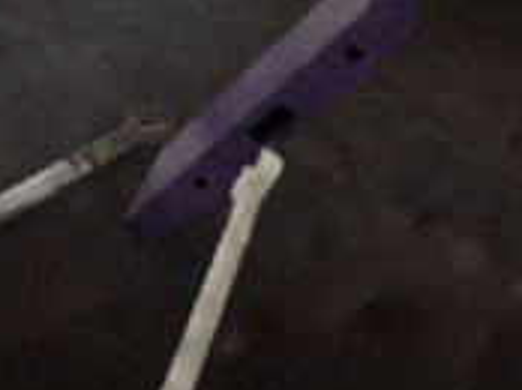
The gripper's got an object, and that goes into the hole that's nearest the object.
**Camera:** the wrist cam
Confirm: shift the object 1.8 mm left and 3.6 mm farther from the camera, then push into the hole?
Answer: No. Tilt the object's back end 7.1 degrees farther from the camera, pivoting on its leading end. Turn it 3.8 degrees clockwise, as seen from its back end. Then make that move, and push it straight in.
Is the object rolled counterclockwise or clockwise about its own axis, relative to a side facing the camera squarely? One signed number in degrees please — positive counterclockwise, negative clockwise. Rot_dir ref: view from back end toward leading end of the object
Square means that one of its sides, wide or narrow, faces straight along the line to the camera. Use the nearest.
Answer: -19.6
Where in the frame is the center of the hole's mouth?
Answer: (271, 124)
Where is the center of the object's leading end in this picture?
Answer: (262, 161)
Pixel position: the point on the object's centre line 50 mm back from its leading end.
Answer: (214, 292)
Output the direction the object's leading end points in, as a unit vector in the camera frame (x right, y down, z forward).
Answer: [0.25, -0.38, 0.89]
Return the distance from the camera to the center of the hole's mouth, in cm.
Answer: 26.4 cm
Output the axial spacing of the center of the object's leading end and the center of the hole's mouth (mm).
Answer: 18.2 mm
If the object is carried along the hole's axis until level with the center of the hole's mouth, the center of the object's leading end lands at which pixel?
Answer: (281, 118)
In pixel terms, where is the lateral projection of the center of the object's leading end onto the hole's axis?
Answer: (252, 167)
